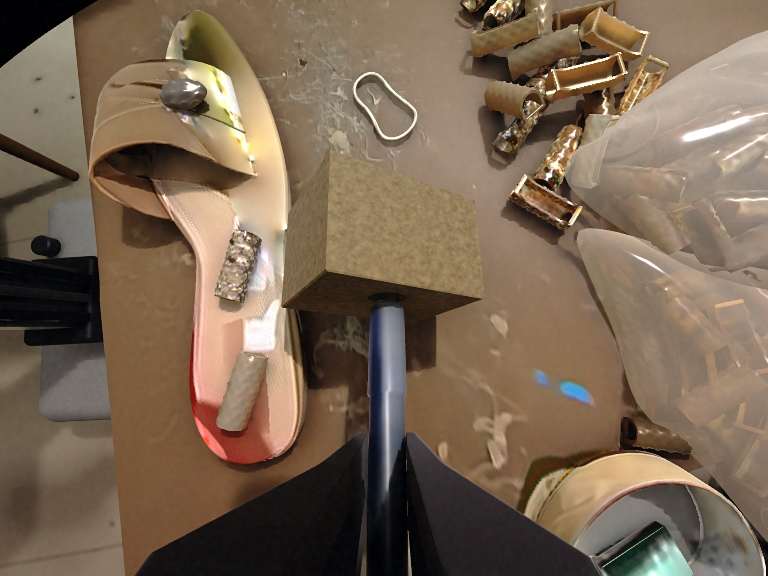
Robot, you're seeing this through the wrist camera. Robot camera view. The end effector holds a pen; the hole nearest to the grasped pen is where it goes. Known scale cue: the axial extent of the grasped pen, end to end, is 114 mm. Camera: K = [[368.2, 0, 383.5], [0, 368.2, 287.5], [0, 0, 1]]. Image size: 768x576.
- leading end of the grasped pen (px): (387, 305)
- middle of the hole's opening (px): (387, 298)
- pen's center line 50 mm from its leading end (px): (387, 444)
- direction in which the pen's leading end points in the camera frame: [0.00, -0.85, 0.52]
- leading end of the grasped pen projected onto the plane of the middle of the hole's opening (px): (387, 300)

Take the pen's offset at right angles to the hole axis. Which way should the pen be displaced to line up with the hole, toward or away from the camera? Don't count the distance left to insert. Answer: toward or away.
toward

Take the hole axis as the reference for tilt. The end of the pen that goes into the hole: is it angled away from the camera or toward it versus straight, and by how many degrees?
Away from the camera, 13°

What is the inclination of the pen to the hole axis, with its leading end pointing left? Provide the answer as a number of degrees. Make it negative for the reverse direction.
-1
